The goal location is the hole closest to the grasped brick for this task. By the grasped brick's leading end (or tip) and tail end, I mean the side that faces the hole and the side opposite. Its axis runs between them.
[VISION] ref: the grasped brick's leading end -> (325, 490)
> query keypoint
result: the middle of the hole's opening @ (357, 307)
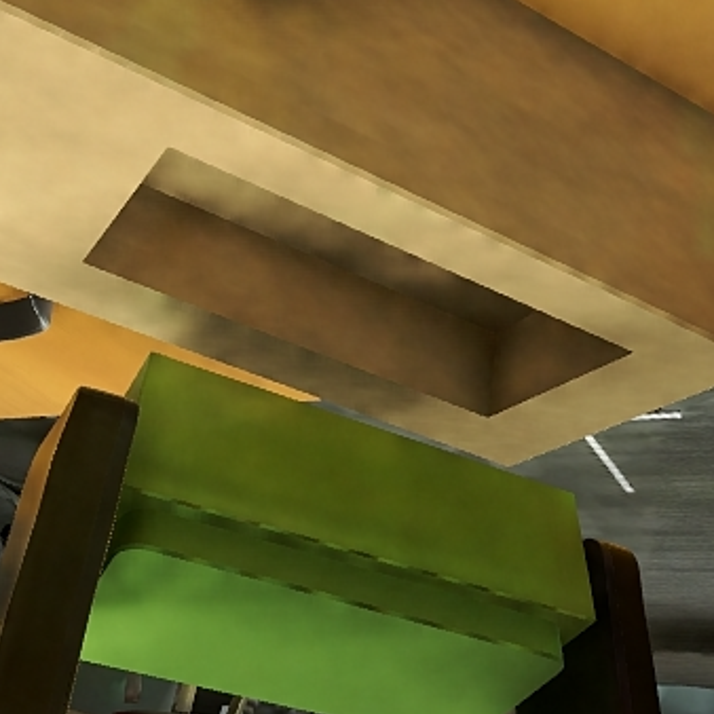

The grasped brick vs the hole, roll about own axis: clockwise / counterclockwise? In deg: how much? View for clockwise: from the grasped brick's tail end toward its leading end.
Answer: counterclockwise, 3°

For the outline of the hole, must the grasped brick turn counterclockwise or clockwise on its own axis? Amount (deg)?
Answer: clockwise, 3°

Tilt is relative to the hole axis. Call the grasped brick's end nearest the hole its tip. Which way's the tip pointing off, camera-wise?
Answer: Away from the camera.

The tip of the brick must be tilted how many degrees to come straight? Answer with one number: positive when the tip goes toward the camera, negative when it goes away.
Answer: +18°

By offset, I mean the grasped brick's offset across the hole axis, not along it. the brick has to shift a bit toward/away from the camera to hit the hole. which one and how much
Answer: toward, 25.2 mm

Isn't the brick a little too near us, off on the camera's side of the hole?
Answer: No

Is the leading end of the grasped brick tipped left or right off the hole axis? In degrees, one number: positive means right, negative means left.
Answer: -7

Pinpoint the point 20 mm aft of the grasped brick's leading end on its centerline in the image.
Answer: (319, 626)

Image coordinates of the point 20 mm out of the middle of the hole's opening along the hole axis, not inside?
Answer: (329, 455)

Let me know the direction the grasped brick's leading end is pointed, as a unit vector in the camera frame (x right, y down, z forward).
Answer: [-0.03, -0.62, 0.78]

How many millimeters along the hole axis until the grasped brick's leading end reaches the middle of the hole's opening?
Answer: 16.2 mm

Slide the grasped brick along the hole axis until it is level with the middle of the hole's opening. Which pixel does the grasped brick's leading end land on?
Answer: (345, 385)

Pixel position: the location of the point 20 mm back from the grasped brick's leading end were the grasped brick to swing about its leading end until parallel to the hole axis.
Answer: (297, 641)
